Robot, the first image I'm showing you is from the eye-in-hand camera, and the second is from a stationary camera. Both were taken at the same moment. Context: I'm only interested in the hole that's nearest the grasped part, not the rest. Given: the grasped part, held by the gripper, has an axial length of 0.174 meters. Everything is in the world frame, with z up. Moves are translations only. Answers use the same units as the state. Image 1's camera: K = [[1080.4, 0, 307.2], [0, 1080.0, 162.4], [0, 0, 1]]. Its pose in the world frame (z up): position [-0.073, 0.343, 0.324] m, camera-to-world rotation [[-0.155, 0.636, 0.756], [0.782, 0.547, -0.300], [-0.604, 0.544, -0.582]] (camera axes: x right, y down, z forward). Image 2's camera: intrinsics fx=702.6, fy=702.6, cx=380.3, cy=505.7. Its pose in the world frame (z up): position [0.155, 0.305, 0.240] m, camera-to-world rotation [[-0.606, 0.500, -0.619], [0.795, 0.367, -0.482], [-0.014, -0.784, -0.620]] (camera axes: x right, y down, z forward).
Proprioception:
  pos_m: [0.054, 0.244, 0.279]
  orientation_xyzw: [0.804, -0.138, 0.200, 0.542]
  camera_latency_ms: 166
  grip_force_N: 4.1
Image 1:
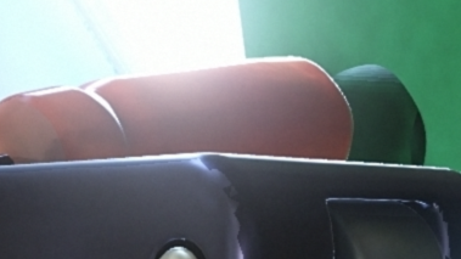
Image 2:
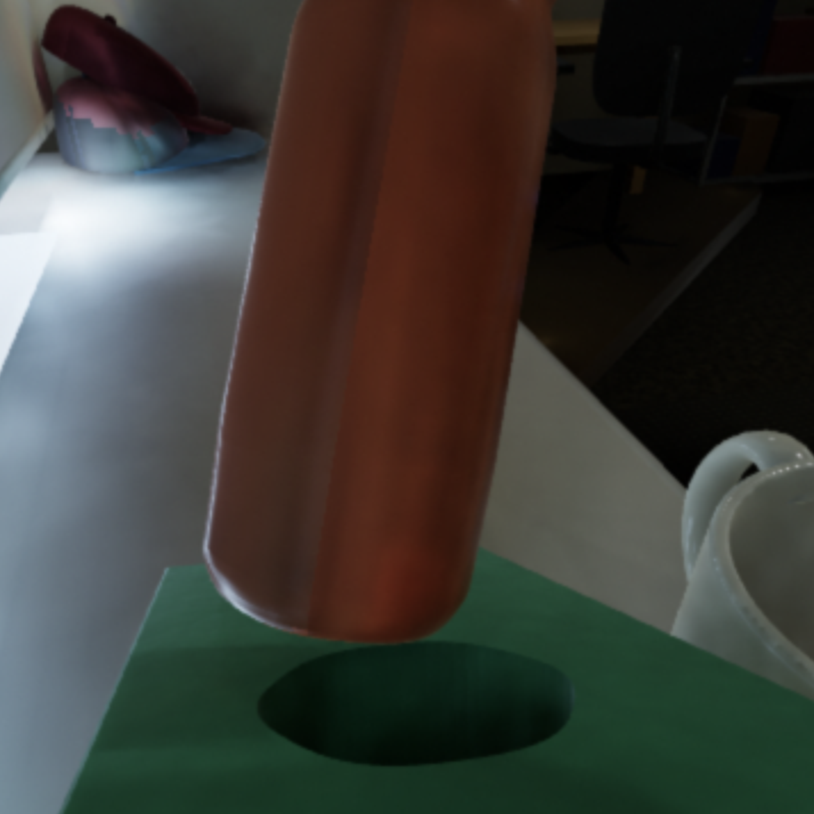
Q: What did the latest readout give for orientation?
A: [0.804, -0.138, 0.200, 0.542]
